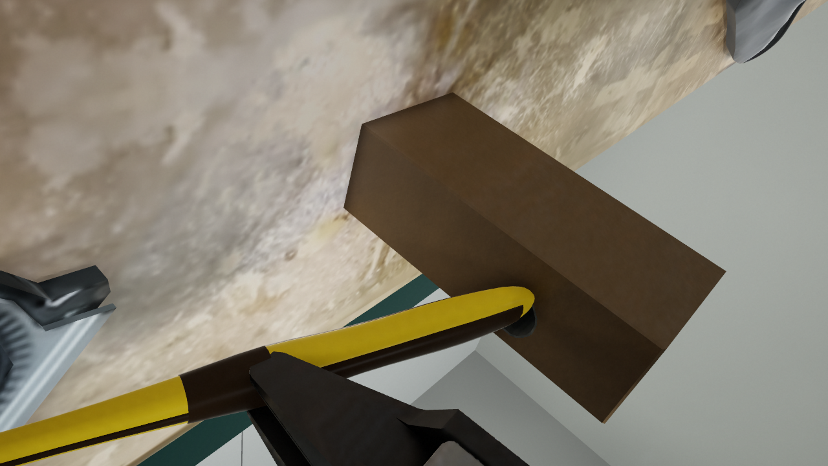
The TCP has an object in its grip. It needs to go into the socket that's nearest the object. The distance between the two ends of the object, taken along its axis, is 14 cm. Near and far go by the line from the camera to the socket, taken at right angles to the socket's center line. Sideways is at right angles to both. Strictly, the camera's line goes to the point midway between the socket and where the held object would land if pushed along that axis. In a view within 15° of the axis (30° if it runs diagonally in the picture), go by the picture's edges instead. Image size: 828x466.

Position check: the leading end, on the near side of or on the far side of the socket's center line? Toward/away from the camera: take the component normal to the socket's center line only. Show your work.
Leading end at (530,299), socket at (514,314)
Gap along the axis ≈ 2.1 mm
Pushed straight in, it lands at (534,295)
Its miss has a component of 27.6 px to the near side
Scale that way ≈ 2.93 px/mm
Offset = 27.6 / 2.93 = 9.4 mm
Answer: Near side
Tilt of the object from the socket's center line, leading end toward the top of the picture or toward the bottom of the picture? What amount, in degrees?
Down, 18°
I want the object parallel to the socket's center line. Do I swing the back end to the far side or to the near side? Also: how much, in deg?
Near side, 5°
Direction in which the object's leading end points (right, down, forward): [0.84, -0.16, 0.51]
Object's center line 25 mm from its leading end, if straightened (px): (467,350)
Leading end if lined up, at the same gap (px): (510,318)
